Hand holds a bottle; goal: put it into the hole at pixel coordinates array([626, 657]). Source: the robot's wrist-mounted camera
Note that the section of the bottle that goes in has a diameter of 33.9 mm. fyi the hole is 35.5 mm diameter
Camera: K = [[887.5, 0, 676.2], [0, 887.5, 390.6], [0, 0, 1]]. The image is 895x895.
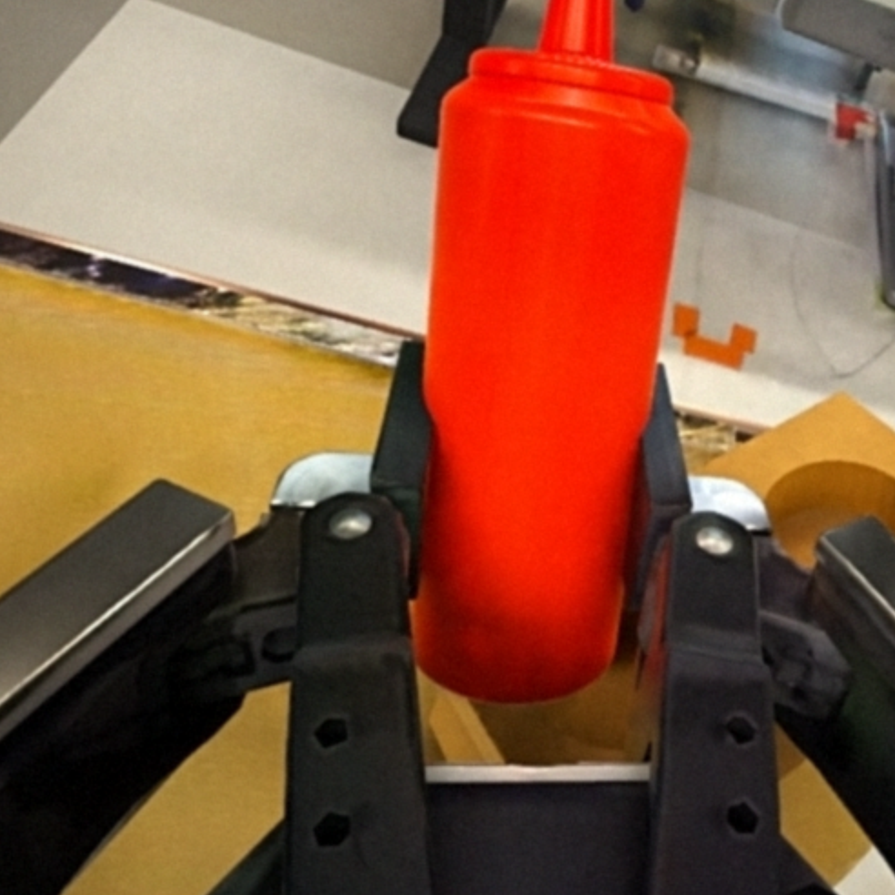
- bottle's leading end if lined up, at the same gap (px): (622, 608)
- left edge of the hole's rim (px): (529, 676)
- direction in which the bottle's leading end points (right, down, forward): [-0.14, 0.96, 0.26]
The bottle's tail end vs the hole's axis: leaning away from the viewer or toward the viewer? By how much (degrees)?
away, 24.2 degrees
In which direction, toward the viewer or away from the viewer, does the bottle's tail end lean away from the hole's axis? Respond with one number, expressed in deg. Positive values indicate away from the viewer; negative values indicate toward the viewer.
24.2
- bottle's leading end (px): (512, 649)
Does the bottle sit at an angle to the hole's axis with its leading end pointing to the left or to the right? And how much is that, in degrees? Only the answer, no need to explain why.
left, 13.6 degrees
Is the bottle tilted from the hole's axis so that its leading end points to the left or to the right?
left
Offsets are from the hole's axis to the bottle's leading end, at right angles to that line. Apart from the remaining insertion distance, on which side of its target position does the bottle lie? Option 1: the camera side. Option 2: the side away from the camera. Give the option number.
1
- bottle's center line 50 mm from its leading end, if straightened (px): (462, 432)
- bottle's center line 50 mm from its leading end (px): (543, 357)
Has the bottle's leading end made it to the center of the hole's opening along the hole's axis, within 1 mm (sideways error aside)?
no
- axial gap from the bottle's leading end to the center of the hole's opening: 15.0 mm
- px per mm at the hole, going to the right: 5.5
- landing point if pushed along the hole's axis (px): (522, 696)
